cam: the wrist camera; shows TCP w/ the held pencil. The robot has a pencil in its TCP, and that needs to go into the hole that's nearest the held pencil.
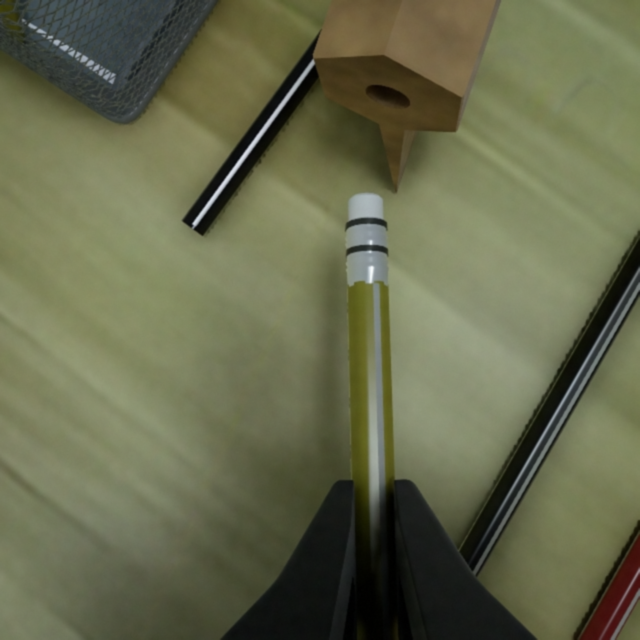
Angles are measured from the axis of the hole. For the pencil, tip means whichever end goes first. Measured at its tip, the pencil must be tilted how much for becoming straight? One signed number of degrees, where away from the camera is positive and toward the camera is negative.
-9°
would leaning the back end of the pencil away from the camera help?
yes
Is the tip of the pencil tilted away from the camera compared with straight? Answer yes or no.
yes
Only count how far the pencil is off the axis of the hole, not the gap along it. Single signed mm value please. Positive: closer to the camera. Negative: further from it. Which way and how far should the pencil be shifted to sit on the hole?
5
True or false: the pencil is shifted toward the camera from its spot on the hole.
False
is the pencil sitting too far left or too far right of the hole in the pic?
too far right
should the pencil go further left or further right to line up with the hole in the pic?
further left
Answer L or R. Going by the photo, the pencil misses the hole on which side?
R
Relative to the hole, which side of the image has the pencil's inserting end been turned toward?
Left
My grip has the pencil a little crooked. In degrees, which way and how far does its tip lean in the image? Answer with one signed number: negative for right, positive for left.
19°
